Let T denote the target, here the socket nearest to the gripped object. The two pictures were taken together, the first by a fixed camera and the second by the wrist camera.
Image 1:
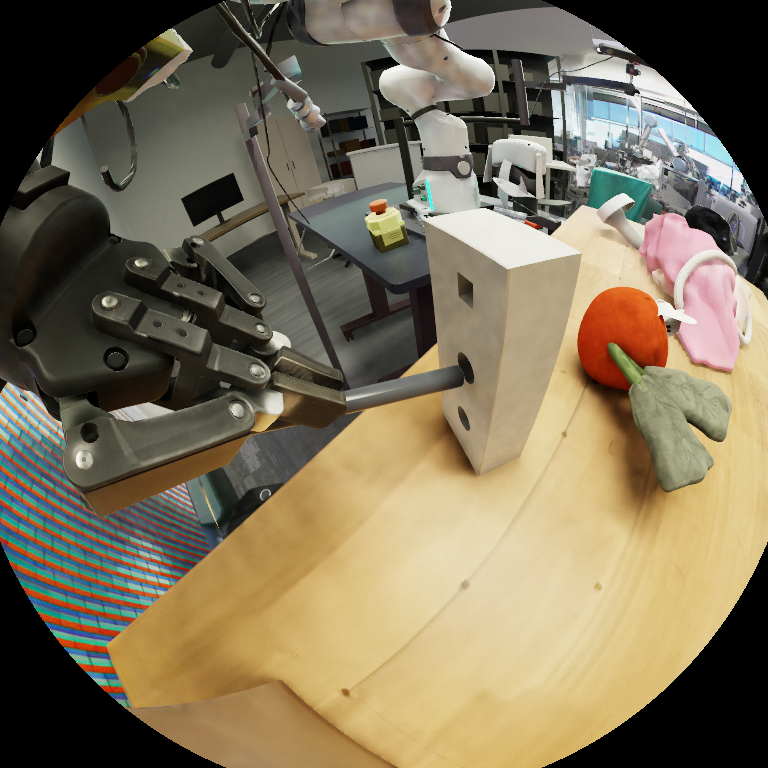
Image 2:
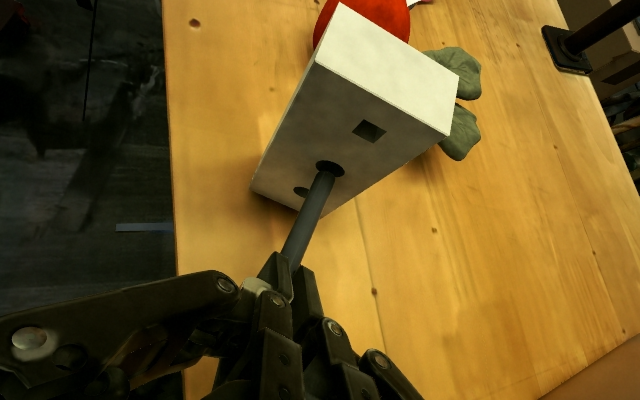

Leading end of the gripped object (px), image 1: (461, 375)
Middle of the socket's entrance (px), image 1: (465, 368)
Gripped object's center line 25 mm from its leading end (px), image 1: (413, 386)
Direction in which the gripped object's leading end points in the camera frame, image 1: [0.97, -0.23, 0.06]
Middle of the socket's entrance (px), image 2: (329, 169)
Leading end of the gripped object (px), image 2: (327, 175)
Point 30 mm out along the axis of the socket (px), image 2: (314, 216)
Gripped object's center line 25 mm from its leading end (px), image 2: (311, 210)
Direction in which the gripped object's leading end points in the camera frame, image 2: [0.34, -0.80, 0.49]
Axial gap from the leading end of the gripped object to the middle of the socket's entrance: 2.5 mm
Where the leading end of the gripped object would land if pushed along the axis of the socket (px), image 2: (328, 171)
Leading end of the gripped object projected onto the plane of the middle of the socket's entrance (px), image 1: (465, 373)
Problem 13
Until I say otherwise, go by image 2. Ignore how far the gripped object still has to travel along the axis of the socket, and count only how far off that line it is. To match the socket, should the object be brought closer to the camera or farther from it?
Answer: Closer
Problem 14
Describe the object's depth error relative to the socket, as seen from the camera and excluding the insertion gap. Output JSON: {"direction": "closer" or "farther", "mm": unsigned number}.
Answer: {"direction": "farther", "mm": 3.3}
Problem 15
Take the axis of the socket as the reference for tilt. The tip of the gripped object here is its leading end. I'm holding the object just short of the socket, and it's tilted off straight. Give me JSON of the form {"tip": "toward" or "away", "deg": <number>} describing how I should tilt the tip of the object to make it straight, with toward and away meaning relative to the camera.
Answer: {"tip": "toward", "deg": 6}
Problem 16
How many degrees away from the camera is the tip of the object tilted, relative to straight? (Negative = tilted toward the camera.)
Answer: 6°
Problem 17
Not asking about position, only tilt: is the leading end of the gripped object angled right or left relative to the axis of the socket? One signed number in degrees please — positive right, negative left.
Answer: 4
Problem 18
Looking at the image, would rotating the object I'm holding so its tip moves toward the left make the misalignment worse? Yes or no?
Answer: No
